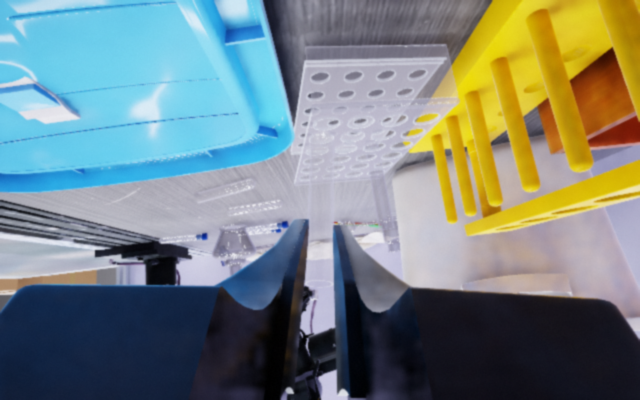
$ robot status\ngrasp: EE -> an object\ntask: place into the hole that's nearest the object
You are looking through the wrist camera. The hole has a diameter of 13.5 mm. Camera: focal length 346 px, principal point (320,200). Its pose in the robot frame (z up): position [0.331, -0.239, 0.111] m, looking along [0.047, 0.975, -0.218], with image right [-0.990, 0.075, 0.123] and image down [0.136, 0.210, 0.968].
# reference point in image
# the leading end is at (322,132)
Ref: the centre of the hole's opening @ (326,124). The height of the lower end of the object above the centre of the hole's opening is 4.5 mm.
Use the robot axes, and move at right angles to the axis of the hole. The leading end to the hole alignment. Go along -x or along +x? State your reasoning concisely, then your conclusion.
Move right ≈ 2.6 mm, along [-1.00, 0.01, 0.00]
Move to the far side ≈ 0.9 mm, along [0.01, 1.00, 0.00]
x: 2.6 × -1.0 + 0.9 × 0.01 = -2.6 mm
=> -x
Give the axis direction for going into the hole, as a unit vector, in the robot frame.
[0.00, 0.00, -1.00]
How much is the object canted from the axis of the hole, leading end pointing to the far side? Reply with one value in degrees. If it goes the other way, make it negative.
16
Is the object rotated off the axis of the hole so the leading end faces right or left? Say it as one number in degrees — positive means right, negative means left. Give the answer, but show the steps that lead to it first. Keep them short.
Leading end at (322,132)
50 mm back along its center line: (320,221)
If it were straight, that would be at (335,228)
The difference has a component of 13.0 px left
At about 2.14 px/mm, that's 13.0 / 2.14 = 6.1 mm
Its rear end leans asin(6.1 / 50) = 7° that way, so its leading end points right
=> 7
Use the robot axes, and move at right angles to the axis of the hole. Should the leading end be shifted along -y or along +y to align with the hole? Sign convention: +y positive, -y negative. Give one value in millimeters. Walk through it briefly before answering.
Move right ≈ 2.6 mm, along [-1.00, 0.01, 0.00]
Move to the far side ≈ 0.9 mm, along [0.01, 1.00, 0.00]
y: 2.6 × 0.01 + 0.9 × 1.0 = 0.9 mm
=> 0.9
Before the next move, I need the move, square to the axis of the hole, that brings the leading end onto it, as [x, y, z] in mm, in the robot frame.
[-2.6, 0.9, 0.0]
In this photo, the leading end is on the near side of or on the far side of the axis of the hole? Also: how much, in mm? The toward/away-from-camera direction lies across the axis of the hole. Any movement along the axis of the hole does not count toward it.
0.9 mm to the near side
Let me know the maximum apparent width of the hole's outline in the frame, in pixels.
26
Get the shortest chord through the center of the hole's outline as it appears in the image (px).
11
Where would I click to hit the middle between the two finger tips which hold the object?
(320,219)
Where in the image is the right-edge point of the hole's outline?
(339,122)
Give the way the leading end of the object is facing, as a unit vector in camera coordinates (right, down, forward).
[0.02, -0.88, 0.47]
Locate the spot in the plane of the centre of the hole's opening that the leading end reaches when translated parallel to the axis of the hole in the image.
(321,124)
